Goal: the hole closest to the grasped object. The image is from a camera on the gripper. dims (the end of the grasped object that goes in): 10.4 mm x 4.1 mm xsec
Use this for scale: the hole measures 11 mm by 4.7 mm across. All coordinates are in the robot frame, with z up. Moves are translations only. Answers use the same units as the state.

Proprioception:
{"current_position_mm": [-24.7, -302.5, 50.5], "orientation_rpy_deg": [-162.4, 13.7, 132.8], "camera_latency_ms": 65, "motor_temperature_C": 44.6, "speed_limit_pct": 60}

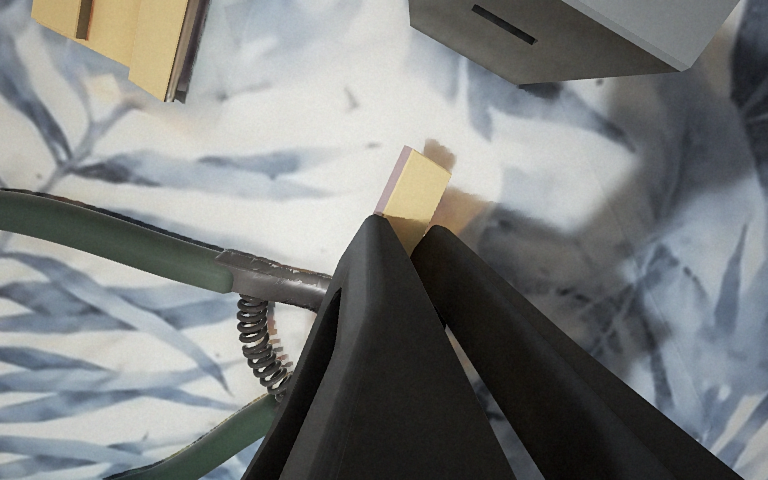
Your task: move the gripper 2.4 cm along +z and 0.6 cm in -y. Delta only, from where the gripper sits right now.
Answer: [0.0, -6.0, 24.0]
